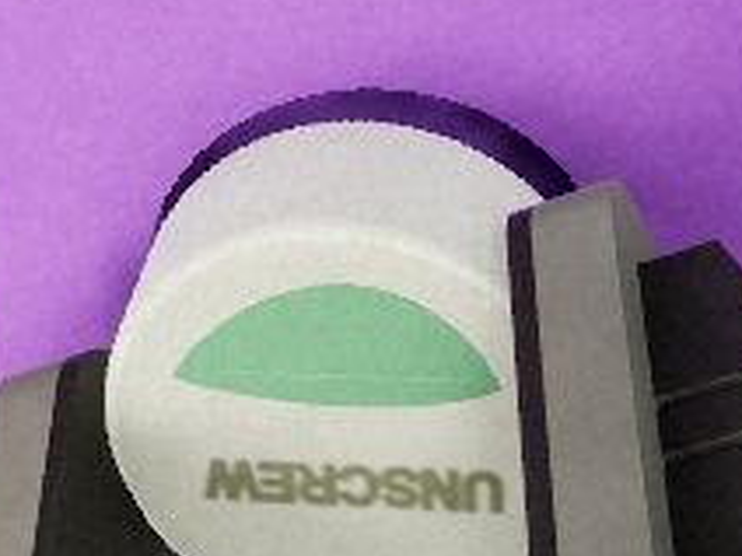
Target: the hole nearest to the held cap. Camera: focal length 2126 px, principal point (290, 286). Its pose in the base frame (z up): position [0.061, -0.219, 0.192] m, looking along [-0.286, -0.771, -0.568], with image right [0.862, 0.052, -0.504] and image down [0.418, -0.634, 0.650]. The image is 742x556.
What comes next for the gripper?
Swing the held cap's tail end 5 degrees right and 3 degrees away from the camera, pivoting on its leading end. Then slide it straight in.

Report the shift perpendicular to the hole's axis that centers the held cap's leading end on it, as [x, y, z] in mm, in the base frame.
[0.2, 0.1, -0.1]

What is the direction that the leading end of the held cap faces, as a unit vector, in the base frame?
[-0.31, -0.32, -0.89]
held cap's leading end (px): (369, 326)
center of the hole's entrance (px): (376, 292)
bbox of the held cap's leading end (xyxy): [145, 119, 602, 512]
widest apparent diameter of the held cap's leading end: 462 px
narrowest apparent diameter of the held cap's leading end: 387 px
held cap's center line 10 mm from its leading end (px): (349, 407)
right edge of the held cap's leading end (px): (600, 360)
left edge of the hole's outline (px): (146, 269)
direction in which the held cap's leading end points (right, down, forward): [0.16, -0.51, 0.85]
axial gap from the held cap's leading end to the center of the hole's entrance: 4.0 mm
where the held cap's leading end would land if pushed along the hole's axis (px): (373, 293)
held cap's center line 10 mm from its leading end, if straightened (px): (360, 416)
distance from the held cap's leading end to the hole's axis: 0.3 mm
